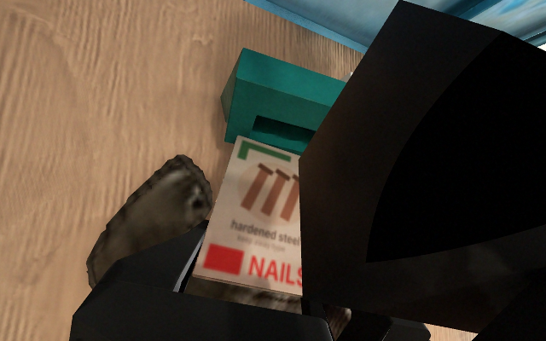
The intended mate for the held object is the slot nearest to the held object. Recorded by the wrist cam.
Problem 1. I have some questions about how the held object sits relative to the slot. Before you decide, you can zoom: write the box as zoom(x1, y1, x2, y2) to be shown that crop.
zoom(160, 50, 440, 330)
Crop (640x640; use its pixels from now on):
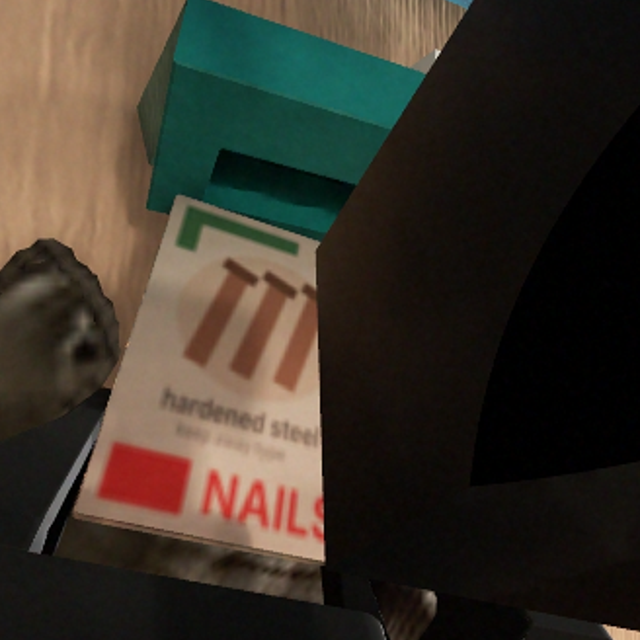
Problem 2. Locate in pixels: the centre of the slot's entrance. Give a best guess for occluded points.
(311, 203)
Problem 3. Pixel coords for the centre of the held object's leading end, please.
(263, 245)
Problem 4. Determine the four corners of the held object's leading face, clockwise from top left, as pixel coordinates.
(176, 191), (368, 256), (335, 288), (163, 233)
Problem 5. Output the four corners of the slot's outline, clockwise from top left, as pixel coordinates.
(220, 147), (426, 203), (384, 247), (201, 202)
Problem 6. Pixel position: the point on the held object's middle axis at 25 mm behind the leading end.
(252, 308)
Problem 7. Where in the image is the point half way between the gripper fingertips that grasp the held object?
(219, 432)
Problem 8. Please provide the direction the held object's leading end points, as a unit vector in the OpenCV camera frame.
[0.15, -0.84, 0.52]
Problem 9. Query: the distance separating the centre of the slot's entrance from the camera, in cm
16.2 cm
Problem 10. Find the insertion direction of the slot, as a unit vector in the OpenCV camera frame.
[0.06, -0.85, 0.53]
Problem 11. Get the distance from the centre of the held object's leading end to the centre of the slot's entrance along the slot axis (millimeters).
6.9 mm
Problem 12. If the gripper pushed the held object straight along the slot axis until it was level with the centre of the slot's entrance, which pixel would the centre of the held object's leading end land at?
(264, 229)
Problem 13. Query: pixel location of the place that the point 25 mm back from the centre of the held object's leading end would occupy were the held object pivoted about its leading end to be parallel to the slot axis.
(259, 308)
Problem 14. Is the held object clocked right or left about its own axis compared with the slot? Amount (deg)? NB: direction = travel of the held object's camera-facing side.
Right, 1 degree
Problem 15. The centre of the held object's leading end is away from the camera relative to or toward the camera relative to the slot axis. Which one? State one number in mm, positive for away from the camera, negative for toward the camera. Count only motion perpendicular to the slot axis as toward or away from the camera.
14.6
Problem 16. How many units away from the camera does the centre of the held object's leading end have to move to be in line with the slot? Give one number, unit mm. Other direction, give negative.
-14.6
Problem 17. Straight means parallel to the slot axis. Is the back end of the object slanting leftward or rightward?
It slants leftward.
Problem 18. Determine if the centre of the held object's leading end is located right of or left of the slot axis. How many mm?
Left, 15.6 mm
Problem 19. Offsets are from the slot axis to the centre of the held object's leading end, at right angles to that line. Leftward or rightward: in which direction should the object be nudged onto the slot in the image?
Rightward
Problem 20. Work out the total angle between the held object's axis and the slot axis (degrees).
5 degrees
